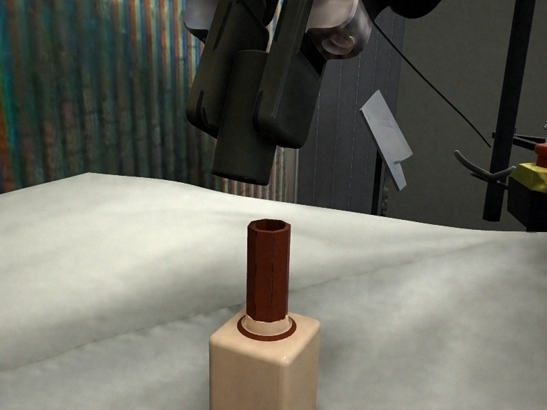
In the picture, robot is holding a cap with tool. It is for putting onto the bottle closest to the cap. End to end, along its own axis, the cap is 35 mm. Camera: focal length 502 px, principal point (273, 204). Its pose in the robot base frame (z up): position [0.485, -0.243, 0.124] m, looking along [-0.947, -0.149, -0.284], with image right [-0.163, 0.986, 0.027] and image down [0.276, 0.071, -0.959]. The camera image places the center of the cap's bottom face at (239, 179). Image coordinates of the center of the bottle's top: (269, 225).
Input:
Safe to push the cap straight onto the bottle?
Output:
No. Tilt the cap's rear end 11° left and 19° towards the camera, pivoting on its leading end. Move the cap 8.9 mm right. Then guide it straight on.
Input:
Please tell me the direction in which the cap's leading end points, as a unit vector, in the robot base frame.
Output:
[0.35, -0.13, -0.93]
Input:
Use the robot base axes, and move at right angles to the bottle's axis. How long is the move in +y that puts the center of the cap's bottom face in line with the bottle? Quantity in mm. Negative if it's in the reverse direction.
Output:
8.8
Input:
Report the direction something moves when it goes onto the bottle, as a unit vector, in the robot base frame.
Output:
[0.00, 0.00, -1.00]
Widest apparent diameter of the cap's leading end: 60 px
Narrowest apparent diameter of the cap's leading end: 5 px
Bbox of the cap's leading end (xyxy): [209, 172, 268, 185]
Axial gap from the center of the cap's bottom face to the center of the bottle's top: 13.4 mm
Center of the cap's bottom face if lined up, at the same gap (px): (270, 180)
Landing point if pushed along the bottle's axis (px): (238, 224)
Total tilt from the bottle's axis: 22°
